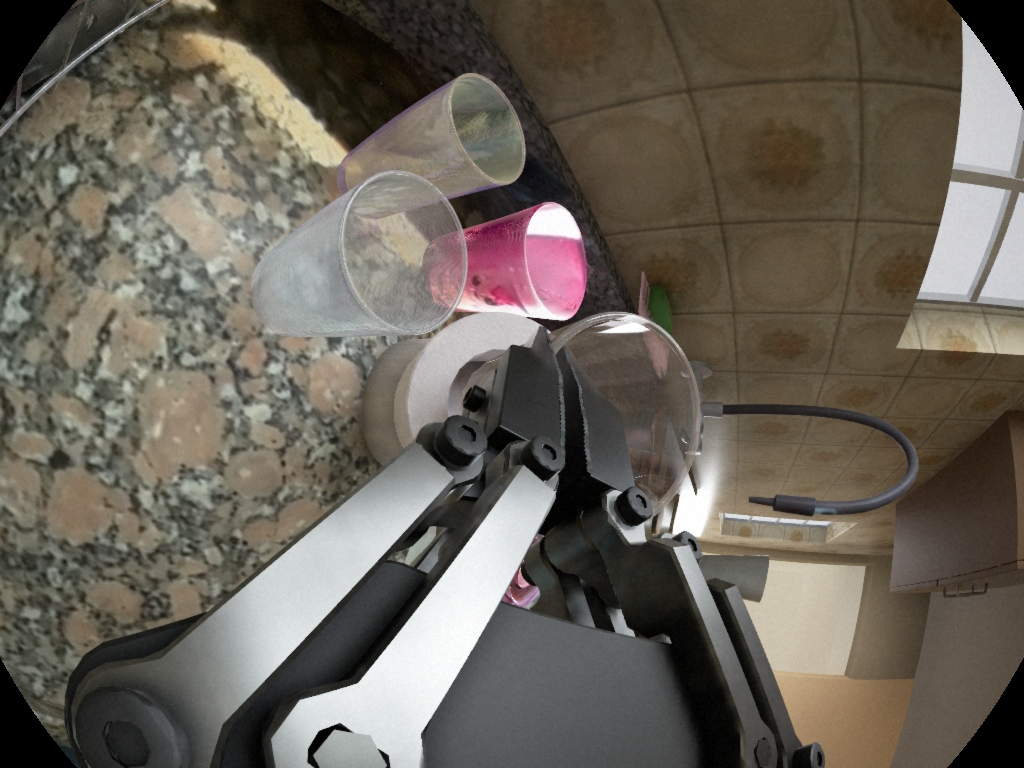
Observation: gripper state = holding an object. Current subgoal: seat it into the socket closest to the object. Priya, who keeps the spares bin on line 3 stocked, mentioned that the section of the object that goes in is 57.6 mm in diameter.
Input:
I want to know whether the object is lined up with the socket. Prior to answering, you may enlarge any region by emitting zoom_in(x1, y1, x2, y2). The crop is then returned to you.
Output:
zoom_in(370, 300, 650, 580)
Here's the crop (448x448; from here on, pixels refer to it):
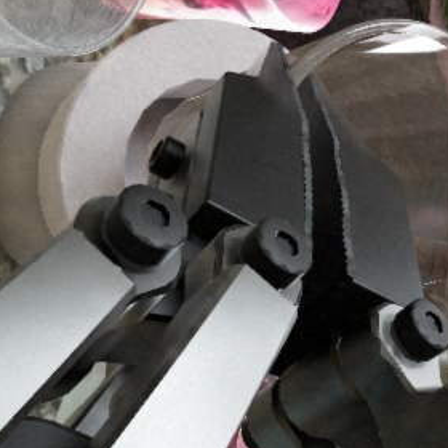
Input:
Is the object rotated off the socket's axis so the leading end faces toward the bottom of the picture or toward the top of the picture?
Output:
Up
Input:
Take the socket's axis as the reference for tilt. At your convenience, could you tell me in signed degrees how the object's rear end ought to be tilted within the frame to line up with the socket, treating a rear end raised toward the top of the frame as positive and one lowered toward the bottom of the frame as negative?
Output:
+6°
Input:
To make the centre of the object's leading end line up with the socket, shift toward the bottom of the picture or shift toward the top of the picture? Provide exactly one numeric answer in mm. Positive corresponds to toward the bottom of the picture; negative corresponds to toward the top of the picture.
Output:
-1
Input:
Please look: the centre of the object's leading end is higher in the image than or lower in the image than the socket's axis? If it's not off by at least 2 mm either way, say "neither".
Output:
neither
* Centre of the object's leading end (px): (220, 172)
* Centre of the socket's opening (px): (215, 171)
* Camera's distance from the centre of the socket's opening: 20.1 cm
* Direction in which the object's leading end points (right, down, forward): [-0.38, 0.00, 0.93]
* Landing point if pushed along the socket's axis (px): (215, 173)
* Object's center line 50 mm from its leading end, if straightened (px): (300, 162)
